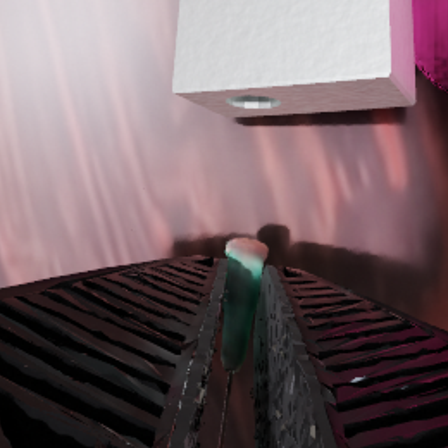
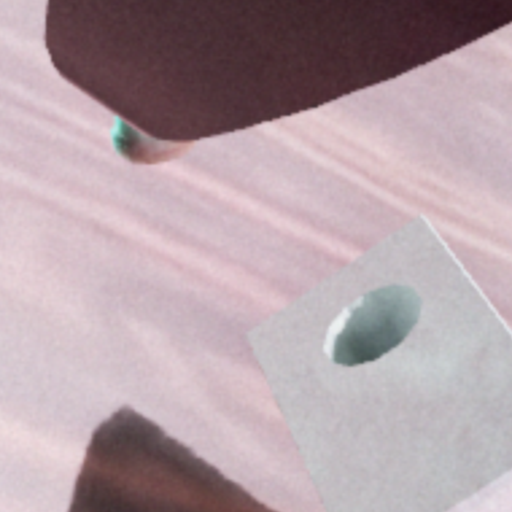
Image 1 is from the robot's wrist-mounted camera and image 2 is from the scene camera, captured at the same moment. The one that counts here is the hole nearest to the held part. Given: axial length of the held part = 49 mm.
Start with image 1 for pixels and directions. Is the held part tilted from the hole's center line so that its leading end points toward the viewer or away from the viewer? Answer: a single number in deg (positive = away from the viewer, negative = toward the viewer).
26
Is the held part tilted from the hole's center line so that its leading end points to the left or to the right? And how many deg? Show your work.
Leading end at (247, 247)
30 mm back along its center line: (223, 428)
If it were straight, that would be at (239, 424)
The difference has a component of 14.4 px to the left
At about 6.69 px/mm, that's 14.4 / 6.69 = 2.2 mm
Its back end leans asin(2.2 / 30) = 4° that way, so its leading end points to the right
Answer: 4° right
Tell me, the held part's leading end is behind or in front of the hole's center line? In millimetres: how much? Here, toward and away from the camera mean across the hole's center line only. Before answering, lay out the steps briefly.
Image 1: leading end at (247, 247), hole at (253, 102)
Image 2: leading end at (156, 140), hole at (372, 324)
Let g be the gap along the axis, d the offset away from image 1's camera, and s the offset to the right in image 1
s ≈ 0.0 mm
In image 1 it looks 23.7 mm out along the axis: 0.97 g + 0.23 d = 23.7
In image 2 it looks -4.7 mm across the axis (right is positive): -0.88 d - 0.48 s = -4.7
Solving: g = 23.2 mm, d = 5.3 mm
Answer: 5.3 mm behind
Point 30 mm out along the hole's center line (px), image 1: (245, 291)
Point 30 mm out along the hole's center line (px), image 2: (163, 48)
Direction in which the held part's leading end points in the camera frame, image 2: [0.18, 0.87, 0.47]
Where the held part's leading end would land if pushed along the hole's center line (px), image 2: (314, 344)
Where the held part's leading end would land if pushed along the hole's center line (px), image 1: (253, 109)
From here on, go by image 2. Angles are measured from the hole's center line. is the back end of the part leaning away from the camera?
no
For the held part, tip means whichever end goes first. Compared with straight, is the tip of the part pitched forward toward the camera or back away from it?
The tip is pitched back away from the camera.
